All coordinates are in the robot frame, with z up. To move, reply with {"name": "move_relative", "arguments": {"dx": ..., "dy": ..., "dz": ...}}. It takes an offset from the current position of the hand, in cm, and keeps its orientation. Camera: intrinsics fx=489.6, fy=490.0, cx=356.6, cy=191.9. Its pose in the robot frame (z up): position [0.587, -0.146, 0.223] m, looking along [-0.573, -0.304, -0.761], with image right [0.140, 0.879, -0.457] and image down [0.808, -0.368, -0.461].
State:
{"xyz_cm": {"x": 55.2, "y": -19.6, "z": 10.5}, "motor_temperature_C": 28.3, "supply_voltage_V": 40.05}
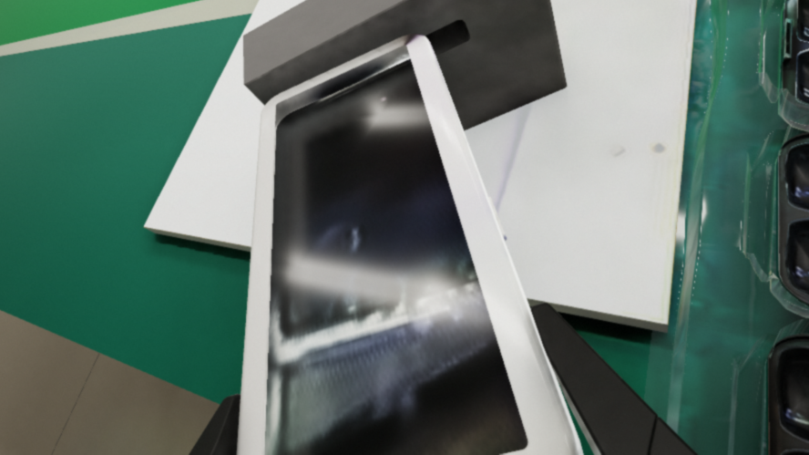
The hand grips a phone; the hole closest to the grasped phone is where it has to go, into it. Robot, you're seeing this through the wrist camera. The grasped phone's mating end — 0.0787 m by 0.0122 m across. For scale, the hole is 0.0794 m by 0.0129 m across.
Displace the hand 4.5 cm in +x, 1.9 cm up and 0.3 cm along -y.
{"name": "move_relative", "arguments": {"dx": 4.5, "dy": -0.3, "dz": 1.9}}
